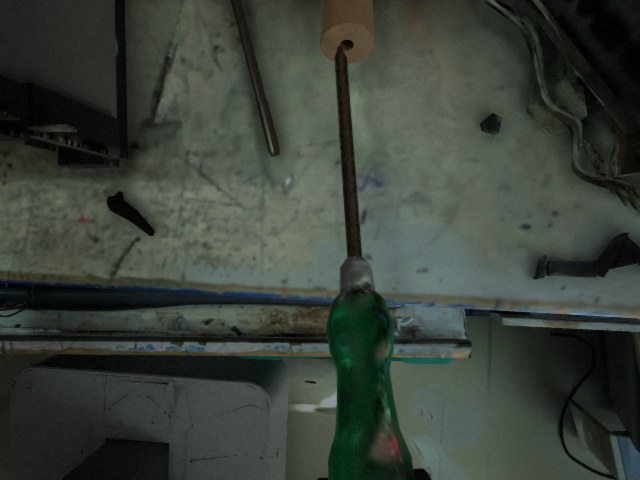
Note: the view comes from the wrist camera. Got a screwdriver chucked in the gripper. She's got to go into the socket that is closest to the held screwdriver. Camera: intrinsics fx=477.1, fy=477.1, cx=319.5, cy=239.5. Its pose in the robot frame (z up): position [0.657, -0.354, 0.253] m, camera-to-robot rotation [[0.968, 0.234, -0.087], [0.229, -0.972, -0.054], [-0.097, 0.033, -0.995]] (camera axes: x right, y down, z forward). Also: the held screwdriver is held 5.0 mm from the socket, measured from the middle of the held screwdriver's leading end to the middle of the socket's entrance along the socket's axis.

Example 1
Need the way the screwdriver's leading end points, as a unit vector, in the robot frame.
[-0.29, 0.87, -0.40]
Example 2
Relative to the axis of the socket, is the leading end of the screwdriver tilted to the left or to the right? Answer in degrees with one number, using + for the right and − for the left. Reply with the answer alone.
-3.4
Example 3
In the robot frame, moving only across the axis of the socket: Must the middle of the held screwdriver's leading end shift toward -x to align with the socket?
no
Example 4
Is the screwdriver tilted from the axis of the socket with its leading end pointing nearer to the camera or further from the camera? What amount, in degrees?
0.7° further
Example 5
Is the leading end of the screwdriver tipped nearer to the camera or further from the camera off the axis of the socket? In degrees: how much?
0.7° further
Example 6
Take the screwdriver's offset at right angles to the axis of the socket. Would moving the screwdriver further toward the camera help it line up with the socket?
No
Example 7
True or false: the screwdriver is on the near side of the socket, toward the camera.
True
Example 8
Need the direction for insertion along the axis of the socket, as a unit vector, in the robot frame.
[-0.23, 0.89, -0.39]
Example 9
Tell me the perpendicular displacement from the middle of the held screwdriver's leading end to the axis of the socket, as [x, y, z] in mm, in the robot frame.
[3.0, -1.1, -4.2]
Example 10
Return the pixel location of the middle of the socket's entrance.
(346, 45)
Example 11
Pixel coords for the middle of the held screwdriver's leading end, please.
(339, 47)
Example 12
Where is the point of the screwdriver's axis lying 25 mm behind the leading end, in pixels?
(343, 98)
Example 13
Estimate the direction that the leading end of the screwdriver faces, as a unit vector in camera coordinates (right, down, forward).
[-0.04, -0.93, 0.38]
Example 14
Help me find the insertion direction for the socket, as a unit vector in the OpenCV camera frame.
[0.02, -0.93, 0.36]
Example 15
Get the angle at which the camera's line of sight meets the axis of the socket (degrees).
46.6
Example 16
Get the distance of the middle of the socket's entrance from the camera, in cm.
21.1 cm
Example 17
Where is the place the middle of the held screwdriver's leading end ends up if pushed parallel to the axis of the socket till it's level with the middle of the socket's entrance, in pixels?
(339, 37)
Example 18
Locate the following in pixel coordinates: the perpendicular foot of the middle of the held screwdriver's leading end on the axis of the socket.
(346, 54)
